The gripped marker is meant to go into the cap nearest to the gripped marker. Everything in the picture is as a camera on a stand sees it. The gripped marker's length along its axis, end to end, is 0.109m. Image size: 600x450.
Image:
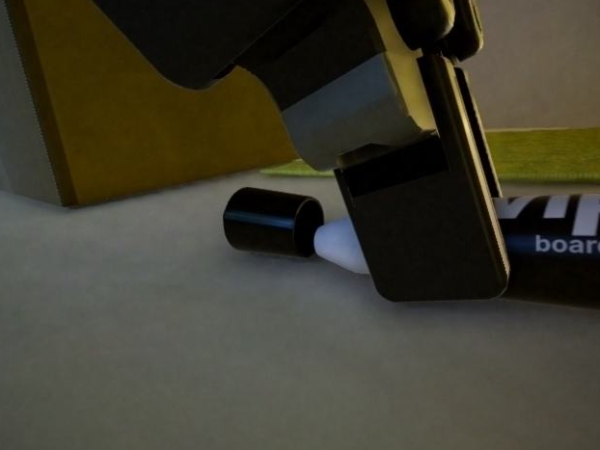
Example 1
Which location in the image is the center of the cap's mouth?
[309, 227]

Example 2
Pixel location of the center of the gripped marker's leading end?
[322, 241]

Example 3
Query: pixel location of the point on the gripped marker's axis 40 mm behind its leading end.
[512, 248]

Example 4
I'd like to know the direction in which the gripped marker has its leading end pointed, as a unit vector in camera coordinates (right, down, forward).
[-0.79, 0.00, 0.62]

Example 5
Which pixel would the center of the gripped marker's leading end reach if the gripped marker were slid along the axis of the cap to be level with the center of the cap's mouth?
[310, 239]

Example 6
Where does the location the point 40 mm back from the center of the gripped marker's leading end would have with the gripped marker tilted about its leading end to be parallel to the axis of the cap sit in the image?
[510, 271]

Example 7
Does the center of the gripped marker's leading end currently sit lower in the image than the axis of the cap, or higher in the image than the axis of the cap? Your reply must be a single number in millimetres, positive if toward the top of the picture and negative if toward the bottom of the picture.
-3

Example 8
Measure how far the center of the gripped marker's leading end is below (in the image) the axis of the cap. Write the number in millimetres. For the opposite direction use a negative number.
+3

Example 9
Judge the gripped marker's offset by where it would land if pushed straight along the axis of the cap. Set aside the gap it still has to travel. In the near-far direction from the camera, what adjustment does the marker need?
Move it nearer the camera.

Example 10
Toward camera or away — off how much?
1 mm away from the camera.

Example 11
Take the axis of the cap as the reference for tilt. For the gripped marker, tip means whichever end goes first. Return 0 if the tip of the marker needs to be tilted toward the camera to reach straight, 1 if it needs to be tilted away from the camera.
0

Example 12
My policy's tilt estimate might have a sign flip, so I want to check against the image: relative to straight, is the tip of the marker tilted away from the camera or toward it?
The tip is tilted away from the camera.

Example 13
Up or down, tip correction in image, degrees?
Up 6°

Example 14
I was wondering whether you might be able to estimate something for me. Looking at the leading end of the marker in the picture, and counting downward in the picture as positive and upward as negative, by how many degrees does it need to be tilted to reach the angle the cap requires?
-6°
